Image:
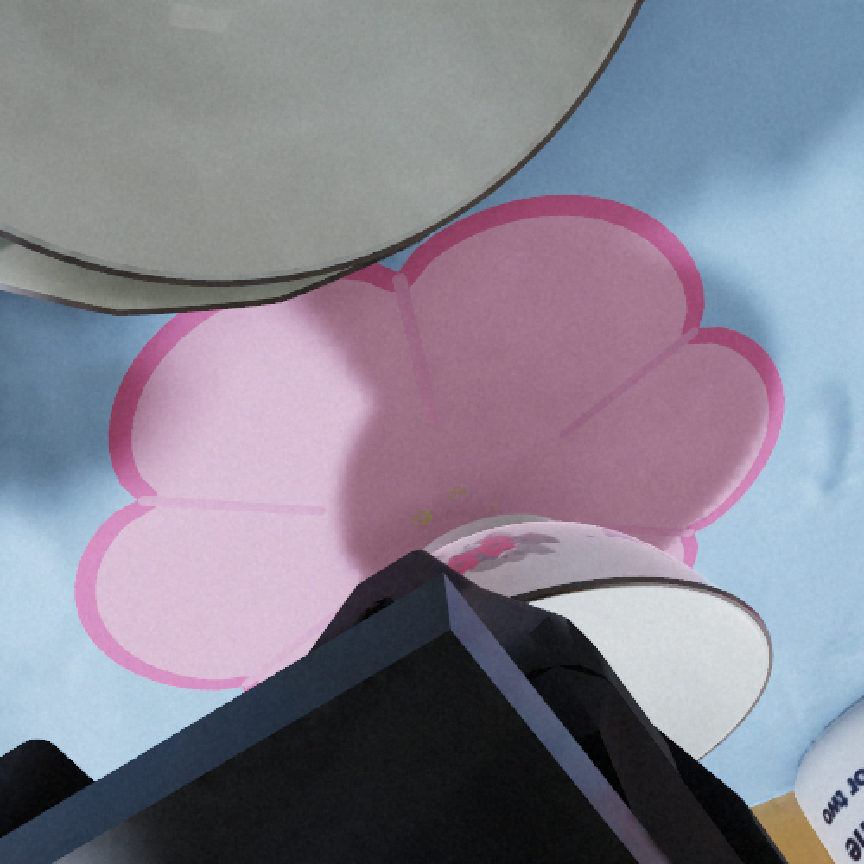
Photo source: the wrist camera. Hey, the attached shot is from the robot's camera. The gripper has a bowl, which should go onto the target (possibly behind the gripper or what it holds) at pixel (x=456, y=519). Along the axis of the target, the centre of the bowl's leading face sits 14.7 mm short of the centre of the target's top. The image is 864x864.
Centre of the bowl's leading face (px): [490, 577]
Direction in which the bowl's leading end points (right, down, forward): [-0.22, -0.69, 0.69]
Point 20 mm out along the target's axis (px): [486, 585]
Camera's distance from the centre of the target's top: 21.4 cm
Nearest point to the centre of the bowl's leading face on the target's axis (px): [478, 567]
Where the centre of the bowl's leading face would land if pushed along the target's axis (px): [468, 529]
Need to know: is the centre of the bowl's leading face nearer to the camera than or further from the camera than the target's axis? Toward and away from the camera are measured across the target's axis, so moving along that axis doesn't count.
Further
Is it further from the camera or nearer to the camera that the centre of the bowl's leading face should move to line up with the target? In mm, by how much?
Nearer, 4.8 mm
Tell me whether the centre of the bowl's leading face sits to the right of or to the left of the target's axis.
Right
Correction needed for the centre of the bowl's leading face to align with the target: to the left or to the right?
Left
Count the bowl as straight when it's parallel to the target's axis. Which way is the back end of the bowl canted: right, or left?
It's canted left.
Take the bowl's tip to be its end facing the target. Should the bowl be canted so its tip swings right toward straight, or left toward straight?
Left
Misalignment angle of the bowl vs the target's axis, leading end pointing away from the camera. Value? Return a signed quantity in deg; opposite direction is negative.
-2.3
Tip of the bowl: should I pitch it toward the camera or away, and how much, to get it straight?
Away, 2.3°
